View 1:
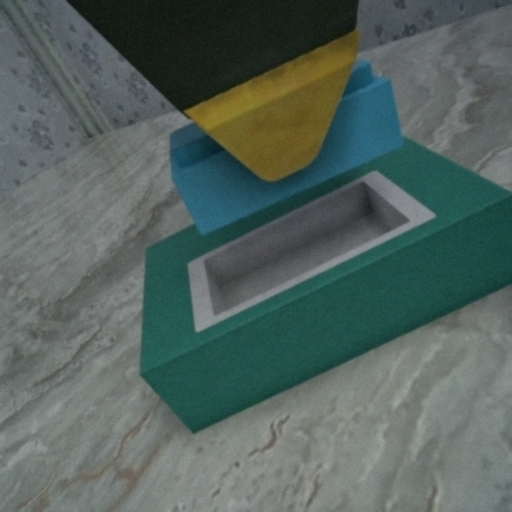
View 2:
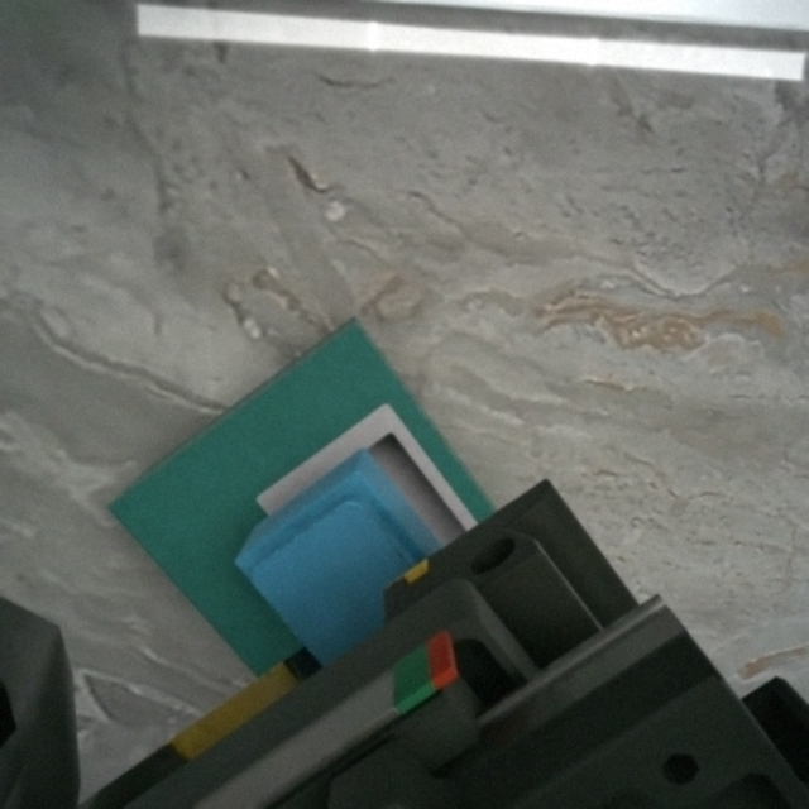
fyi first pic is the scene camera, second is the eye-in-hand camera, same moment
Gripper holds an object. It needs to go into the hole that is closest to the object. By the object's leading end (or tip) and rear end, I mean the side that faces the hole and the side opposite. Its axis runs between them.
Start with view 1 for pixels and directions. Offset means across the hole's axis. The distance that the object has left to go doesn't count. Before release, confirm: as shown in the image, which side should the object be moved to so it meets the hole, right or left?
Left
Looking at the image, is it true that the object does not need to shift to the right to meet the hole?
Yes
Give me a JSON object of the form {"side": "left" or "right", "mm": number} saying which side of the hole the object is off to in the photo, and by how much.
{"side": "right", "mm": 6.7}
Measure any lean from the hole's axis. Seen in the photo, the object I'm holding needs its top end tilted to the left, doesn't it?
Yes
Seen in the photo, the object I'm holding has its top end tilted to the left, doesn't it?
No
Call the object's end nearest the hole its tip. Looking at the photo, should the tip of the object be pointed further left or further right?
It should be pointed further right.
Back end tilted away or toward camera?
away
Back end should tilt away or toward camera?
toward
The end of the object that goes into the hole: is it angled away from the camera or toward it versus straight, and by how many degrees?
Toward the camera, 3.7°
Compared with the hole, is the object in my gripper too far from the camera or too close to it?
It's too far from the camera.
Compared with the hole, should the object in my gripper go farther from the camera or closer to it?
It should go closer to the camera.
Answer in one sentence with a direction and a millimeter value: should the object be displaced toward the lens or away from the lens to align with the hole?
It should be displaced 3.5 mm toward the lens.
